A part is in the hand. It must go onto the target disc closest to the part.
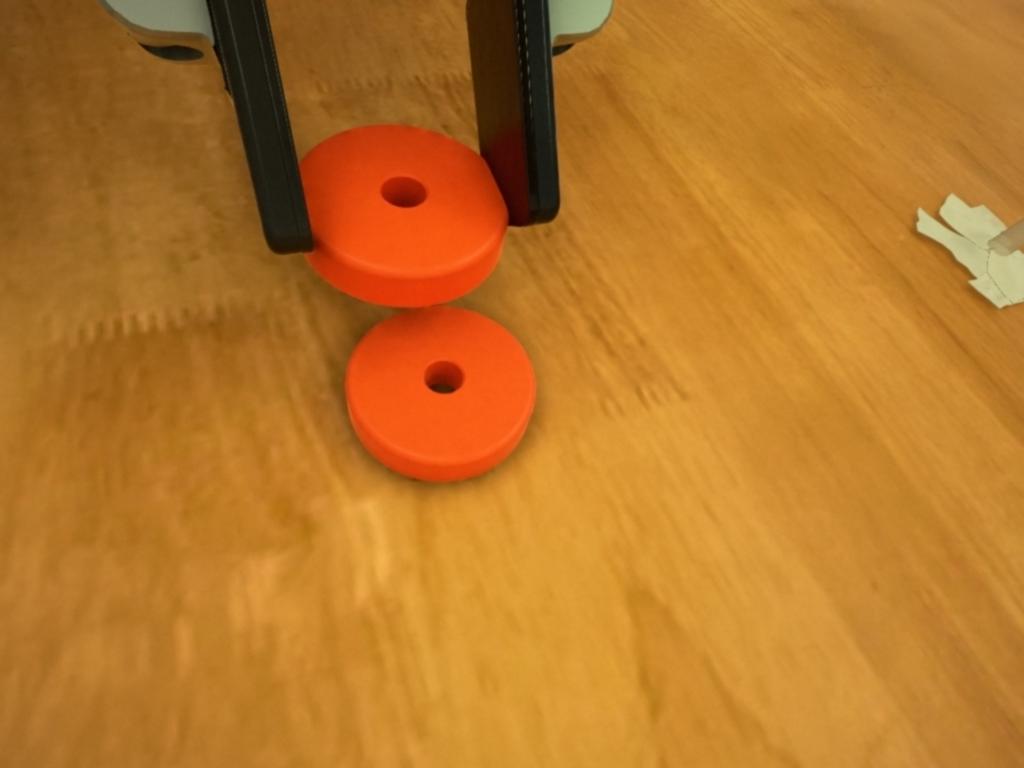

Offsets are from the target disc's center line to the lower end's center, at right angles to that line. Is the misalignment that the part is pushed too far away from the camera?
Yes
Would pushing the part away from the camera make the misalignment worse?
Yes
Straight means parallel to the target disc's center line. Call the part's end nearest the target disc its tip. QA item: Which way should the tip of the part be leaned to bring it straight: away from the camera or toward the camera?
The tip should be leaned 2° toward the camera.
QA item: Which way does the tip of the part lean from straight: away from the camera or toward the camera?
The tip leans 2° away from the camera.
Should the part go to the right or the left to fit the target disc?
It should go to the right.
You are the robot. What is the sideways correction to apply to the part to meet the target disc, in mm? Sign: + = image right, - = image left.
+9 mm
